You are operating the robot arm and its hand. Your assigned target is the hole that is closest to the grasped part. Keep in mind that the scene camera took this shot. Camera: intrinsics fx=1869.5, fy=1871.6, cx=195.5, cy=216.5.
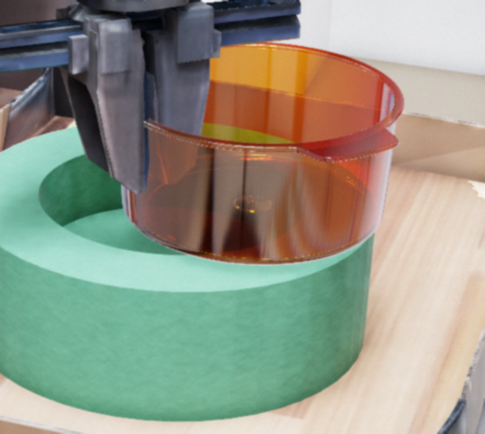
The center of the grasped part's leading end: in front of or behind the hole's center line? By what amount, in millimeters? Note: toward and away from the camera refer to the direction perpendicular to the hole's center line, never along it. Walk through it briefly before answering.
Bottom at (252, 210), hole at (172, 195)
Gap along the axis ≈ 2.2 mm
Pushed straight in, it lands at (251, 217)
Its miss has a component of 16.8 px toward the viewer
Scale that way ≈ 1.37 px/mm
Offset = 16.8 / 1.37 = 12.3 mm
So: 12.3 mm in front

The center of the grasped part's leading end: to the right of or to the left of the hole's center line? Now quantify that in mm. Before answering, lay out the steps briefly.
Bottom at (252, 210), hole at (172, 195)
Gap along the axis ≈ 2.2 mm
Pushed straight in, it lands at (251, 217)
Its miss has a component of 80.6 px to the right
Scale that way ≈ 3.28 px/mm
Offset = 80.6 / 3.28 = 24.6 mm
So: 24.6 mm right

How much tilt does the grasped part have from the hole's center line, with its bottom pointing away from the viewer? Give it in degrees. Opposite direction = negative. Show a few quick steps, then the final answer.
Bottom at (252, 210)
30 mm back along its center line: (257, 118)
If it were straight, that would be at (258, 118)
The difference has a component of 0.0 px toward the viewer
At about 1.27 px/mm, that's 0.0 / 1.27 = 0.0 mm
Its upper end leans asin(0.0 / 30) = 0° that way
So: 0

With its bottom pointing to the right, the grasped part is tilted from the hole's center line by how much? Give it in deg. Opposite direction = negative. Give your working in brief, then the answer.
Bottom at (252, 210)
30 mm back along its center line: (257, 118)
If it were straight, that would be at (258, 118)
The difference has a component of 1.2 px to the left
At about 3.4 px/mm, that's 1.2 / 3.4 = 0.4 mm
Its upper end leans asin(0.4 / 30) = 1° that way, so its bottom points to the right
So: 1
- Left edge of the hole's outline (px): (39, 188)
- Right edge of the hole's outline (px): (305, 203)
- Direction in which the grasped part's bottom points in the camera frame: [-0.04, 0.90, 0.42]
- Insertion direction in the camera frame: [-0.05, 0.90, 0.42]
